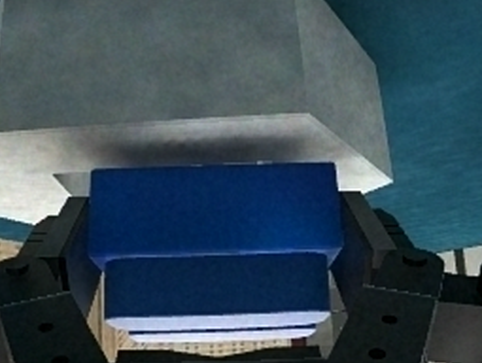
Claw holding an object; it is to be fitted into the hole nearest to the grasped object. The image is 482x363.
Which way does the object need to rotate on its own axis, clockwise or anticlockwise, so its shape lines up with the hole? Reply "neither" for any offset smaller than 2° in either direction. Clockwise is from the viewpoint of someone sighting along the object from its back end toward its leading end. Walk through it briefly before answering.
Across its leading end, its midline runs from (112, 206) to (319, 200)
Matched to the hole, that would run from (112, 206) to (319, 200)
So it's rolled about 0°
=> neither
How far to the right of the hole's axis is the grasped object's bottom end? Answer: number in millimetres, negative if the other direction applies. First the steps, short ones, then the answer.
Leading end at (215, 203), hole at (170, 196)
Gap along the axis ≈ 9.4 mm
Pushed straight in, it lands at (213, 172)
Its miss has a component of 44.2 px to the right
Scale that way ≈ 3.2 px/mm
Offset = 44.2 / 3.2 = 13.8 mm
=> 13.8
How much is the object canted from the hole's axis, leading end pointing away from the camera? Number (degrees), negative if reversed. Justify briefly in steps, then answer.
If it were straight, the object would be seen about 76° from end-on
It's seen about 71° from end-on
Its back end leans 76 - 71 = 5° nearer to the camera, so its leading end points further from the camera
=> 5
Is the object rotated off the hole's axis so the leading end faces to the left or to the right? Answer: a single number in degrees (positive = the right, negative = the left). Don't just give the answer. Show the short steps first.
Leading end at (215, 203)
30 mm back along its center line: (218, 306)
If it were straight, that would be at (221, 307)
The difference has a component of 3.7 px to the left
At about 3.61 px/mm, that's 3.7 / 3.61 = 1.0 mm
Its back end leans asin(1.0 / 30) = 2° that way, so its leading end points to the right
=> 2
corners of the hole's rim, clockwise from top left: (51, 173), (272, 160), (260, 213), (96, 222)
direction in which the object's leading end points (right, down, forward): [-0.04, -0.93, 0.36]
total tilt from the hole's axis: 5°
